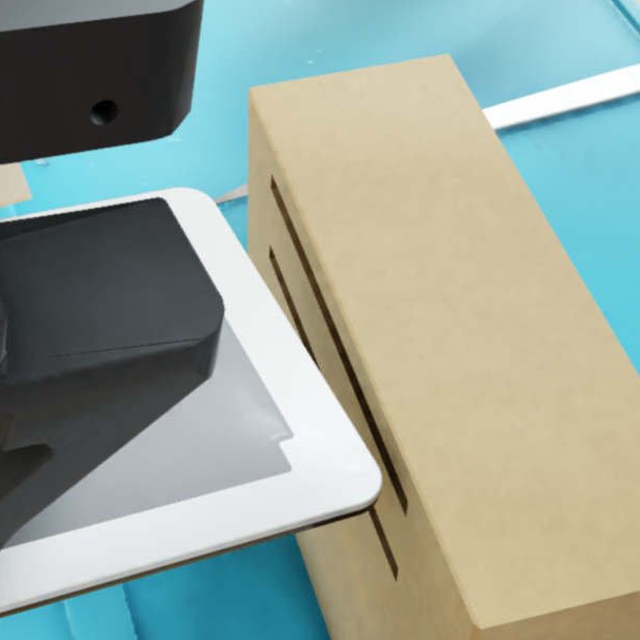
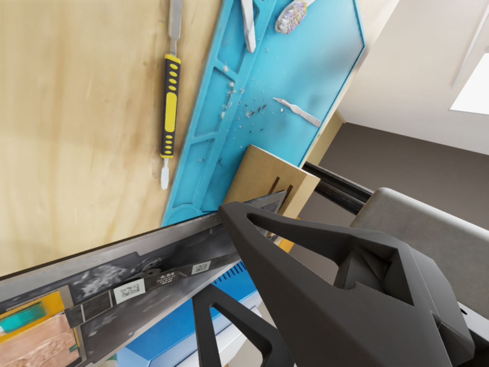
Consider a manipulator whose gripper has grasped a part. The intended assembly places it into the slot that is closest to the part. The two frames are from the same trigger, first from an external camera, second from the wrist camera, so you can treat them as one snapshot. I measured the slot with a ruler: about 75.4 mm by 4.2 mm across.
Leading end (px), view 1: (290, 328)
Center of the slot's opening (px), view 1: (332, 327)
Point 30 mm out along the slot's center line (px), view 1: (157, 363)
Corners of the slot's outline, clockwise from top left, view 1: (271, 171), (408, 501), (406, 517), (270, 188)
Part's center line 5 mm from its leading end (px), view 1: (262, 334)
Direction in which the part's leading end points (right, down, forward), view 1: [0.91, -0.20, 0.37]
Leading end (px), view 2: (272, 219)
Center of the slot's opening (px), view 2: (274, 214)
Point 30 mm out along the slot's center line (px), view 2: (258, 216)
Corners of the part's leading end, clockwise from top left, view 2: (285, 191), (287, 192), (262, 244), (260, 242)
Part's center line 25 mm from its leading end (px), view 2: (259, 227)
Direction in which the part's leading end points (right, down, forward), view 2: [0.64, -0.10, 0.76]
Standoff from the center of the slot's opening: 8.1 mm
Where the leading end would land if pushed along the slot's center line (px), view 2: (276, 219)
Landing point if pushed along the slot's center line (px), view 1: (337, 318)

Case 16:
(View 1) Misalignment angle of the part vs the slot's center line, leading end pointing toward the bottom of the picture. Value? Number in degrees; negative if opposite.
-1

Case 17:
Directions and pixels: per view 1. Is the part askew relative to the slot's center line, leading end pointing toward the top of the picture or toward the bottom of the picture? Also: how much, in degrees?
Up, 1 degree

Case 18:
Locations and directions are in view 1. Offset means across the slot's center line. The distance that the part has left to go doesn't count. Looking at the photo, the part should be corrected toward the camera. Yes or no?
No

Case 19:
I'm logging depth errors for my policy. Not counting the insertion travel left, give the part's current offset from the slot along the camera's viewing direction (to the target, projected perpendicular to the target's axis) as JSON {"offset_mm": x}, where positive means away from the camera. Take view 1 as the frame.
{"offset_mm": -5.1}

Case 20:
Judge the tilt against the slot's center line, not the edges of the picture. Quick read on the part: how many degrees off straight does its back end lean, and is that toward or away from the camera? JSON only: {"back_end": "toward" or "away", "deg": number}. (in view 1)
{"back_end": "toward", "deg": 12}

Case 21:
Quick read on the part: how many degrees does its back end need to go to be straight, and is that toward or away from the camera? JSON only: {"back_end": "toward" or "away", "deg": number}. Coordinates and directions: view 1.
{"back_end": "away", "deg": 12}
